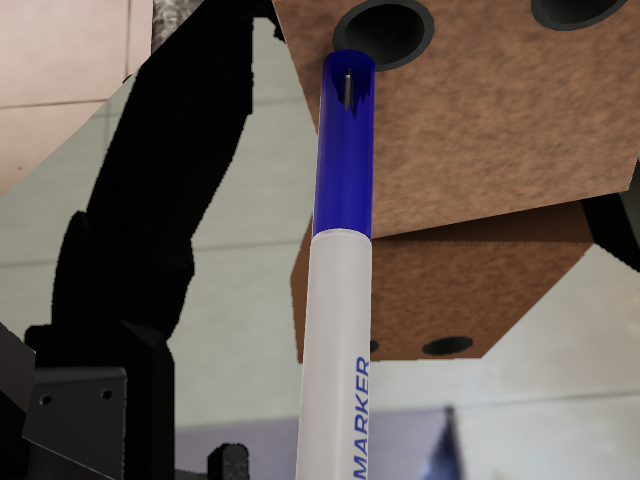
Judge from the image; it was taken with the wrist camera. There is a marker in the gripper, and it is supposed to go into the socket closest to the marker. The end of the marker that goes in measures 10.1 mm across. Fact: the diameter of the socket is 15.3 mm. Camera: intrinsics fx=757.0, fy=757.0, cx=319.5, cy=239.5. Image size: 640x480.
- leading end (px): [348, 66]
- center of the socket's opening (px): [383, 35]
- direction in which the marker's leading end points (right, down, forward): [0.05, -0.88, 0.47]
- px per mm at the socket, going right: 5.4

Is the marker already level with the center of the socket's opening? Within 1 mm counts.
yes
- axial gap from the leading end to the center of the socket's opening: 0.9 mm
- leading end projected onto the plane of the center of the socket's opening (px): [348, 62]

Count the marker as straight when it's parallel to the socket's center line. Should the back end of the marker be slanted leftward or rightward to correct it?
It should be slanted rightward.

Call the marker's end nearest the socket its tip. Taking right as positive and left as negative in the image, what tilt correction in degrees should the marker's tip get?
-9°

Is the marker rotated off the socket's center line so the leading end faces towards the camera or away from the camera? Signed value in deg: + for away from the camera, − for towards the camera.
0

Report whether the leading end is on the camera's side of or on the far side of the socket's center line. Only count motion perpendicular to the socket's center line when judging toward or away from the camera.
far side
